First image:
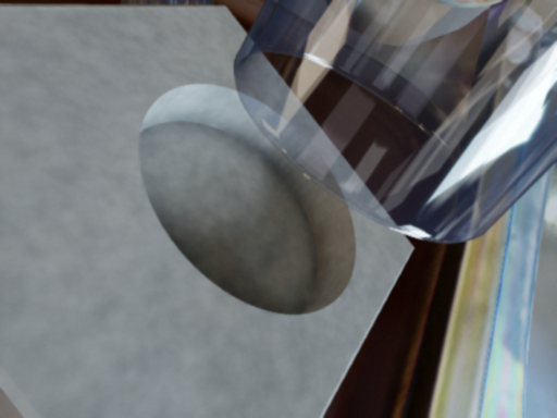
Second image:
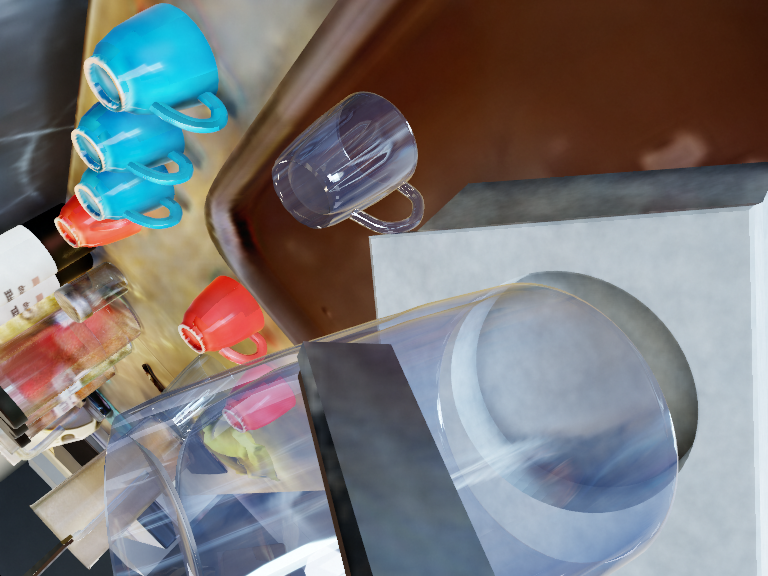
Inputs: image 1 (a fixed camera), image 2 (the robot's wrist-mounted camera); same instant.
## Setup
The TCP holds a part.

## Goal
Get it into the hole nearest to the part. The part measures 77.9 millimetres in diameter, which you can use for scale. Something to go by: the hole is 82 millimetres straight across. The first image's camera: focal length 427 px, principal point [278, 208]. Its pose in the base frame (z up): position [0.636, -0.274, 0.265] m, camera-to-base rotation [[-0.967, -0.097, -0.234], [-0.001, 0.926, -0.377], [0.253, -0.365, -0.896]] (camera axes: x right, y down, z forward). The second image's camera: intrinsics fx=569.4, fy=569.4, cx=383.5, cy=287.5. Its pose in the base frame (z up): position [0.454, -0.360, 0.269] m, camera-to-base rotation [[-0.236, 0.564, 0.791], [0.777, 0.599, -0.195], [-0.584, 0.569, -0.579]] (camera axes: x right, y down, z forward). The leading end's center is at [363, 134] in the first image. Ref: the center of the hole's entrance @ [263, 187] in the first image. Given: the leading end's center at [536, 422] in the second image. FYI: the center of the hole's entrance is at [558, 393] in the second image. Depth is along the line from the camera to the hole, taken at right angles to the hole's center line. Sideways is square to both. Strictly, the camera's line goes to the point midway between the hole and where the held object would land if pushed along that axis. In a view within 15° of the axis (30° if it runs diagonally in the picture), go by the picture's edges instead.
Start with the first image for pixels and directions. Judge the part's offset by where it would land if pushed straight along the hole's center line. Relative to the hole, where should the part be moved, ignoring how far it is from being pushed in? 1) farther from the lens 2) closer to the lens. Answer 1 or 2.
2
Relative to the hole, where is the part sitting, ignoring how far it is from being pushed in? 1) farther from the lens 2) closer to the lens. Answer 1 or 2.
1
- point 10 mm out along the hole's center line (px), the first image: [283, 170]
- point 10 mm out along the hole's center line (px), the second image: [547, 402]
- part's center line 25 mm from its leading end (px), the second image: [474, 448]
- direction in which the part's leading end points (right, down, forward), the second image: [0.78, -0.11, 0.62]
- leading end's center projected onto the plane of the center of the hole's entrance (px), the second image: [578, 386]
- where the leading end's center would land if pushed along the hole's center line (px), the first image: [281, 200]
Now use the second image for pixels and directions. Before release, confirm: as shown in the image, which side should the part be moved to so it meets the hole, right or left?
Left
